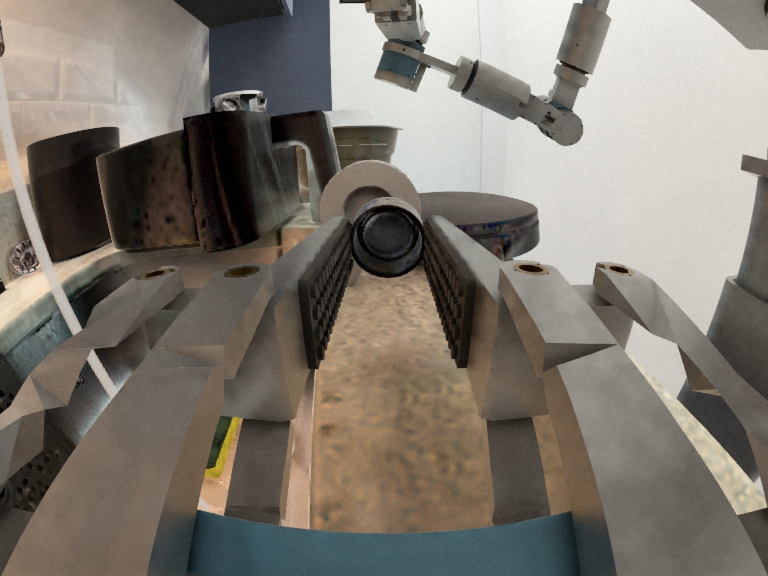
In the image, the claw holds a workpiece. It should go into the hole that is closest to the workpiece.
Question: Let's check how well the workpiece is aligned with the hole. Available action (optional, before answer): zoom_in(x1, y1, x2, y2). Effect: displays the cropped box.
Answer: zoom_in(290, 150, 450, 310)
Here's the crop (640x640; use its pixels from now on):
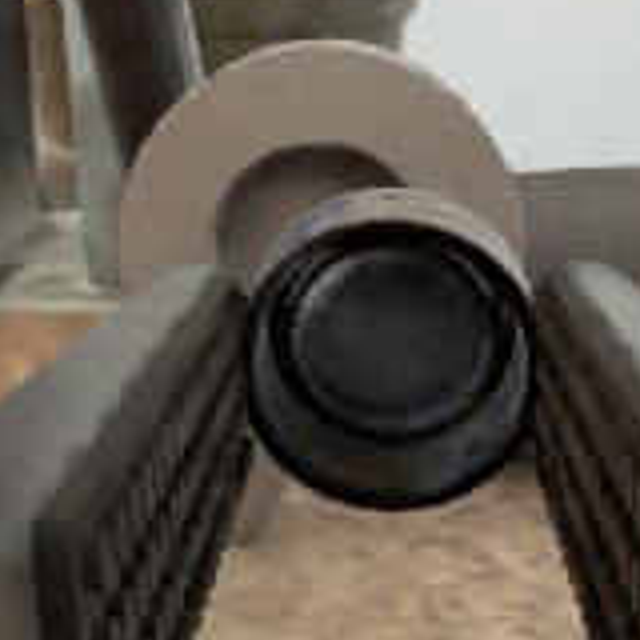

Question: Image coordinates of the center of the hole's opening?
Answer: [319, 251]

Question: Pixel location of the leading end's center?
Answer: [391, 323]

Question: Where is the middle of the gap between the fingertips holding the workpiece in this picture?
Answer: [391, 375]

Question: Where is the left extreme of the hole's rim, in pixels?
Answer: [208, 252]

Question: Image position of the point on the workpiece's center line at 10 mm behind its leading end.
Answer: [391, 356]

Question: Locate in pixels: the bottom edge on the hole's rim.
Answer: [320, 357]

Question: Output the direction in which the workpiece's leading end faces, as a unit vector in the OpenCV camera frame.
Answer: [0.01, -0.48, 0.88]

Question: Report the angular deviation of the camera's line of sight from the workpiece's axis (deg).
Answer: 19

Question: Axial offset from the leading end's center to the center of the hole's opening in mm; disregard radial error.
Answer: Hard to tell when looking along the axis: about 42 to 61 mm. A look from the side would help.

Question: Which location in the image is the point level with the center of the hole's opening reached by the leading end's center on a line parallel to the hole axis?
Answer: [389, 231]

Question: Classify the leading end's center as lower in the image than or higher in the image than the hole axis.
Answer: Higher

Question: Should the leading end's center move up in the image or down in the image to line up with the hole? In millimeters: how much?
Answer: 2.8 mm down

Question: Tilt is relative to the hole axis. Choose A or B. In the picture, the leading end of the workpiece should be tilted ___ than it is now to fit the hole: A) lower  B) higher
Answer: A
